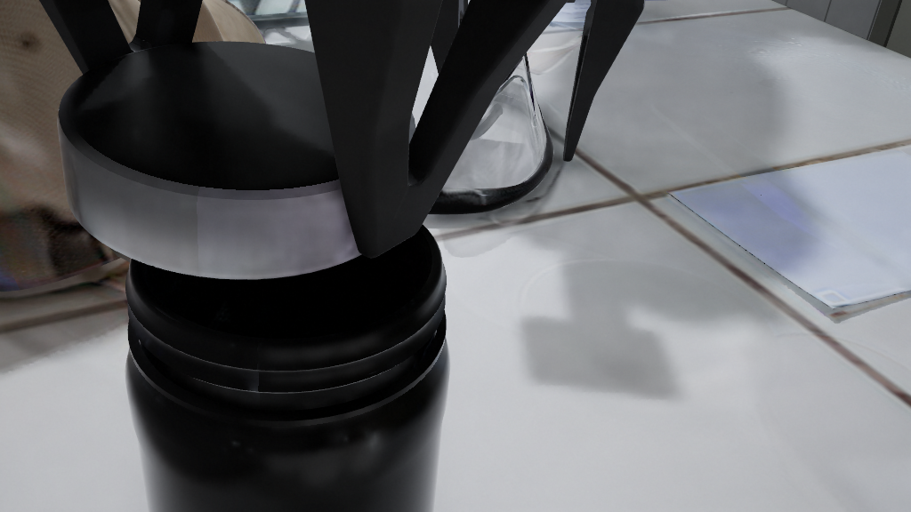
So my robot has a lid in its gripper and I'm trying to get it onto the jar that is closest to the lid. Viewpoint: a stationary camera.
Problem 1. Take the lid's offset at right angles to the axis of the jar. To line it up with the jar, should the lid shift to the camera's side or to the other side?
the camera's side

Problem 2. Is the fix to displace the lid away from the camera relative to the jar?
No

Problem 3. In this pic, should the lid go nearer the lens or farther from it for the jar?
Nearer

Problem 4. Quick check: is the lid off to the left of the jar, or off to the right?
It's off to the left.

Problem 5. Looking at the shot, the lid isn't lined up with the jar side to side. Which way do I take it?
Right

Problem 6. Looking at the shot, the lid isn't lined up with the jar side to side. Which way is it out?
Left

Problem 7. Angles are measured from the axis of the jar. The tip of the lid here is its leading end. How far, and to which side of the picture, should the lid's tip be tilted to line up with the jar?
3° to the right

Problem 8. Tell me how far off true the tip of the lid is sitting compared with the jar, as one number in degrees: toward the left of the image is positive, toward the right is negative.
3°

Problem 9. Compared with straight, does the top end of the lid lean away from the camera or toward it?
toward
